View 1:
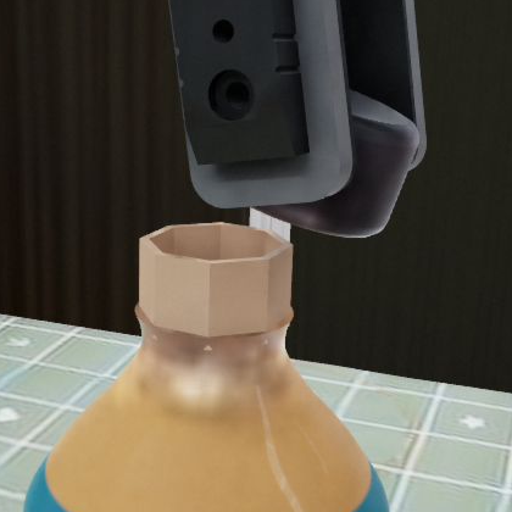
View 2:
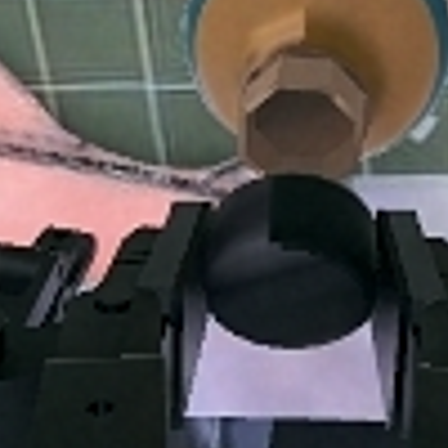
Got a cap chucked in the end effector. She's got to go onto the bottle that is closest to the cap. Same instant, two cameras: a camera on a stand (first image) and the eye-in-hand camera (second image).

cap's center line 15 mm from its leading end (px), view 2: (291, 291)
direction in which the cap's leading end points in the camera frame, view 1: [-0.32, 0.91, 0.28]
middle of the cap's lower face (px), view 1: (291, 200)

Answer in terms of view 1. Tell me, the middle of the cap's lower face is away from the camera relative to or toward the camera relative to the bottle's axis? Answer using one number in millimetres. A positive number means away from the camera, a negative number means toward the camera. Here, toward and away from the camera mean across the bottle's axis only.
-5.0

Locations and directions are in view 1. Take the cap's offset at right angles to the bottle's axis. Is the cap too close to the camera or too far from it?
Too close
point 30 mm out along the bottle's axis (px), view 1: (222, 53)

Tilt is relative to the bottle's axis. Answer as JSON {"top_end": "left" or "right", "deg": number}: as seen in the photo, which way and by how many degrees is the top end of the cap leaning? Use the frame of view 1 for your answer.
{"top_end": "right", "deg": 16}

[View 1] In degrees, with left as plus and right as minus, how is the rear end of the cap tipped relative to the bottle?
-16°
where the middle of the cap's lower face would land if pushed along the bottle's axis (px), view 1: (289, 252)
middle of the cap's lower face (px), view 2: (292, 223)
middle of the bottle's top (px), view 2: (298, 140)
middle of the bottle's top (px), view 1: (216, 241)
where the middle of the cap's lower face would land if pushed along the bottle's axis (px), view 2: (297, 198)

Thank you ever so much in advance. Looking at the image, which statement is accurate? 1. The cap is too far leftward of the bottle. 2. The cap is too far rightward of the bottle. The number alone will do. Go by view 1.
2

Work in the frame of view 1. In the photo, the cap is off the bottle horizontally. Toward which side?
The right side

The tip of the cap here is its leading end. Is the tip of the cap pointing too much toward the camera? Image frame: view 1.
No

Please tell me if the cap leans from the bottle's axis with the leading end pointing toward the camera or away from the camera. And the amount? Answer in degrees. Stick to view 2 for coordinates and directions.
toward, 15 deg
